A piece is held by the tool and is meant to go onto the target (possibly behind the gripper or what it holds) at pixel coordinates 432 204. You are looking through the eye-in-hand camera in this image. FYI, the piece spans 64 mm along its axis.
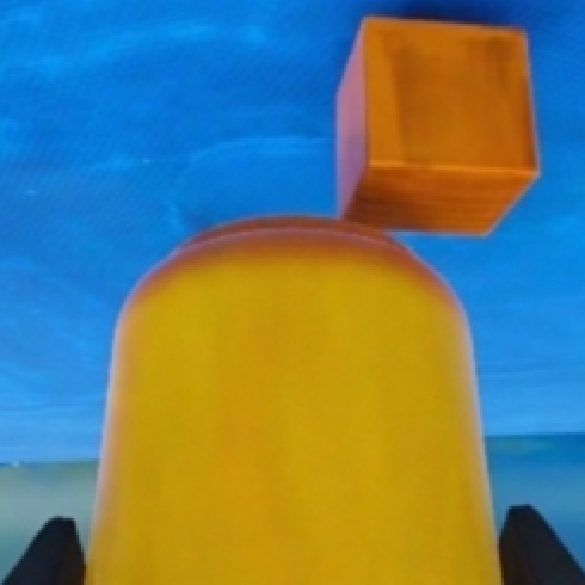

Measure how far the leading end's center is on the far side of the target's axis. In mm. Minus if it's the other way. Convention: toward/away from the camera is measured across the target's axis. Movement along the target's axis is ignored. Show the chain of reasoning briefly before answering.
Leading end at (292, 282), target at (432, 204)
Gap along the axis ≈ 13.4 mm
Pushed straight on, it lands at (292, 198)
Its miss has a component of 10.9 px closer to the camera
Scale that way ≈ 2.63 px/mm
Offset = 10.9 / 2.63 = 4.1 mm
Answer: -4.1
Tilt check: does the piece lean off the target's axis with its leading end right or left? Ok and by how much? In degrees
Left, 1°
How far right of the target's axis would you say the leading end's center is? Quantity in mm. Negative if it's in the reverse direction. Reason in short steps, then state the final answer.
Leading end at (292, 282), target at (432, 204)
Gap along the axis ≈ 13.4 mm
Pushed straight on, it lands at (292, 198)
Its miss has a component of 139.7 px left
Scale that way ≈ 6.6 px/mm
Offset = 139.7 / 6.6 = 21.2 mm
Answer: -21.2
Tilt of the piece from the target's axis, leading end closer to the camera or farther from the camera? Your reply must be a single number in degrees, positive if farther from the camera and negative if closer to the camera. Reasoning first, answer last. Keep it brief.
If it were straight, the piece would be seen about 71° from end-on
It's seen about 62° from end-on
Its back end leans 71 - 62 = 9° closer to the camera, so its leading end points farther from the camera
Answer: +9
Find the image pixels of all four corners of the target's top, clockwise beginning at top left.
(366, 164), (544, 174), (488, 238), (335, 231)
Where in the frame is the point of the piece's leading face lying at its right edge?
(424, 277)
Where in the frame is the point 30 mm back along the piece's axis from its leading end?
(293, 486)
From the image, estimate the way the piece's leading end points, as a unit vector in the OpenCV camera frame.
[0.00, -0.86, 0.51]
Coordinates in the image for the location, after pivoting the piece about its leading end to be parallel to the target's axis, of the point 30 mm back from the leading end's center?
(292, 493)
